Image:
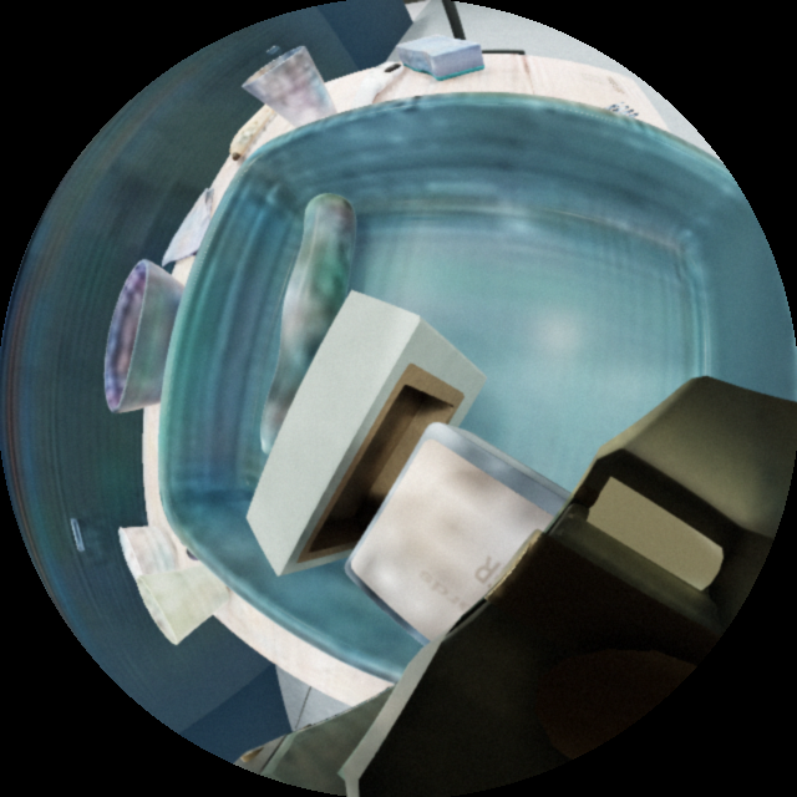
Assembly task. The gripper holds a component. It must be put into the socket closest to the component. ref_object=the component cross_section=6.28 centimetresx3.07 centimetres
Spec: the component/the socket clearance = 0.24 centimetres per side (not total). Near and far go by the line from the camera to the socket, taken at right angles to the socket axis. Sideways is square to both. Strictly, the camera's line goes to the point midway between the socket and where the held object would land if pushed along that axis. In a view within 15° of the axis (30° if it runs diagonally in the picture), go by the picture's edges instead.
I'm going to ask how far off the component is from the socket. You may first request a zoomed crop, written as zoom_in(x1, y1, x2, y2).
zoom_in(230, 340, 560, 670)
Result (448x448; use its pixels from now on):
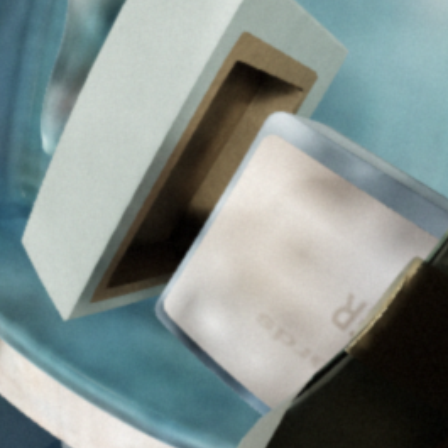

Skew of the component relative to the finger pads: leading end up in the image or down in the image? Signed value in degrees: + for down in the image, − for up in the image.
0

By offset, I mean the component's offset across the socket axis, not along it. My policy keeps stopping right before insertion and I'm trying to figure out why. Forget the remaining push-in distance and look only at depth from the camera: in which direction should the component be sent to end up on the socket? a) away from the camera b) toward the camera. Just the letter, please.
b

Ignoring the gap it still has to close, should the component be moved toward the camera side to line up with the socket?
Yes

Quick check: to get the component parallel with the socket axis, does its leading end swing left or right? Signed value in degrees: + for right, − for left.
4

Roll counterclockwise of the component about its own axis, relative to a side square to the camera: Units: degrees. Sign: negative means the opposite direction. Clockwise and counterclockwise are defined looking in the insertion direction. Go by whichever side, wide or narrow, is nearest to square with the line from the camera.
24
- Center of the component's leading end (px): [236, 216]
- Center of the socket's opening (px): [206, 191]
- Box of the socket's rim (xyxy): [103, 58, 305, 289]
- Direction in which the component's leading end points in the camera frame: [-0.71, -0.44, 0.55]
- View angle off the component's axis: 70°
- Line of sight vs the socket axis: 64°

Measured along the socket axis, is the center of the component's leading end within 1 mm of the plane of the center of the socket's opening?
No
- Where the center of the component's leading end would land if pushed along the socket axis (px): [216, 197]
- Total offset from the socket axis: 6.9 mm
